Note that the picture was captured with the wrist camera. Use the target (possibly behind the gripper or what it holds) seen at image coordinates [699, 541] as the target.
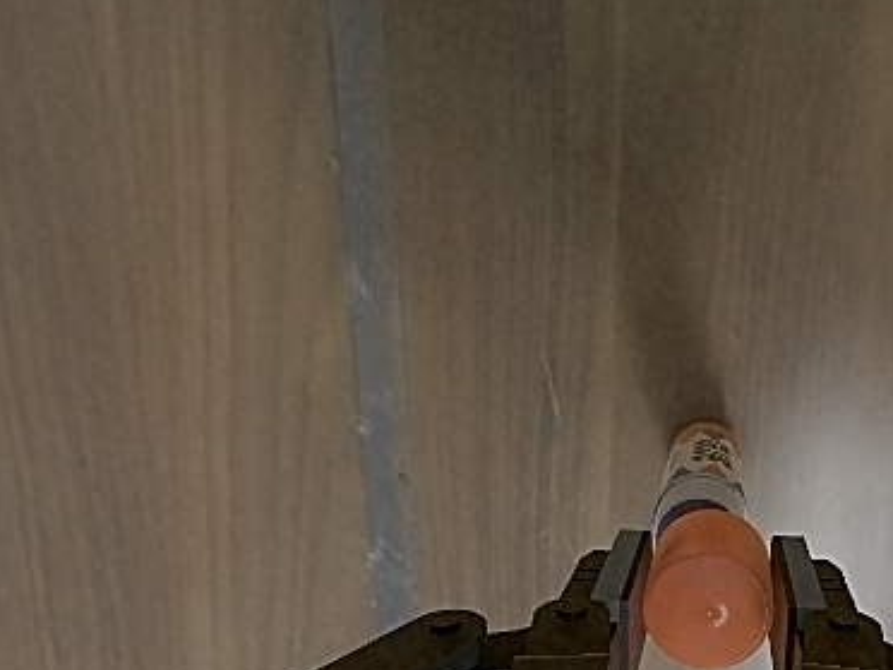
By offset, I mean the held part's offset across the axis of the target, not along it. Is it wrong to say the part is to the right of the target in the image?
No
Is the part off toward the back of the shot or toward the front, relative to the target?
Toward the front
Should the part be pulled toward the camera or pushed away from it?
pushed
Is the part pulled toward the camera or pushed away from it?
pulled
